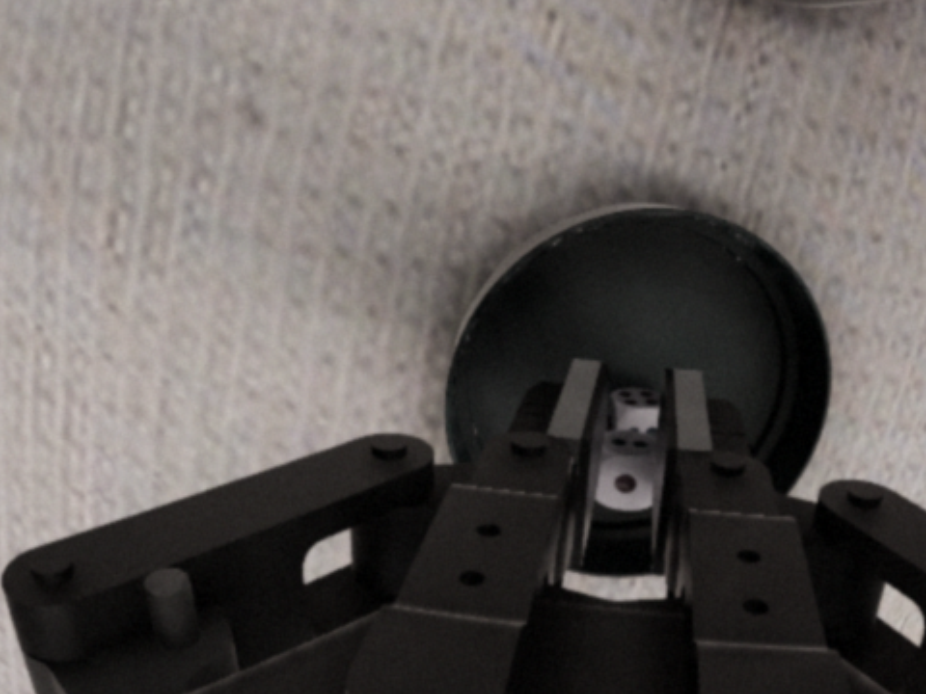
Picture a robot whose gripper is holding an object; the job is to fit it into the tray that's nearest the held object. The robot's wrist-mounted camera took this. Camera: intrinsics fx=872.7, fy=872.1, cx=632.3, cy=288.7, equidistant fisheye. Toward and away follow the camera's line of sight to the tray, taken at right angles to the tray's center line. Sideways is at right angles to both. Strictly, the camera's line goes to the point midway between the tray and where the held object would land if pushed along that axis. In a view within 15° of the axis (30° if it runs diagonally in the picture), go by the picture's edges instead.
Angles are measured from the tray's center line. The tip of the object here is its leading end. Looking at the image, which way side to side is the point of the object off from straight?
Right
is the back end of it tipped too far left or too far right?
left
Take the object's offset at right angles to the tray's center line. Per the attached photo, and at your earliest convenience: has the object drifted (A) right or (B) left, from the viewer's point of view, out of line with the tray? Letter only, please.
B
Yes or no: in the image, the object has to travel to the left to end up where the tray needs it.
No
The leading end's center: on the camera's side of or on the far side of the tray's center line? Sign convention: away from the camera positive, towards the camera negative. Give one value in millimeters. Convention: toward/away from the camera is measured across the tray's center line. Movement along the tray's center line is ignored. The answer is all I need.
3.7
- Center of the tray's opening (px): (649, 408)
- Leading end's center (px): (628, 456)
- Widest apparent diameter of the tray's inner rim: 387 px
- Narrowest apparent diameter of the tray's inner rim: 344 px
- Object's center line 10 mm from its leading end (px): (625, 480)
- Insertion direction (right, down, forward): [-0.24, -0.26, 0.94]
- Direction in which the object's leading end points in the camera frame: [0.04, -0.28, 0.96]
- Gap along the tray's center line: 5.7 mm
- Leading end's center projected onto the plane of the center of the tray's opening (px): (621, 443)
